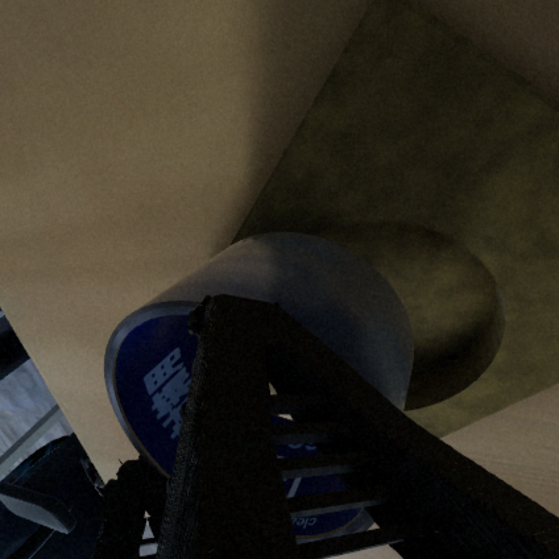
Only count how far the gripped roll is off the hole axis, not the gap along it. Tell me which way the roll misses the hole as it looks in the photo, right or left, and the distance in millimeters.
Left, 25.0 millimeters

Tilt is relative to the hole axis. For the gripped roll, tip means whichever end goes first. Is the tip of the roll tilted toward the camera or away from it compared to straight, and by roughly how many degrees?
Away from the camera, 2°

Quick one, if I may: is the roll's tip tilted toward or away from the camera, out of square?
Away

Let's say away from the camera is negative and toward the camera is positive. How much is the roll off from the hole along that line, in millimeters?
-3.5 mm

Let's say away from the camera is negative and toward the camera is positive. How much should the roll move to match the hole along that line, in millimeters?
+3.5 mm

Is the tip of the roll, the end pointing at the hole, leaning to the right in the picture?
Yes

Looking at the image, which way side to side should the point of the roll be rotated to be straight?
Left

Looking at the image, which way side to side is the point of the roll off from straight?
Right
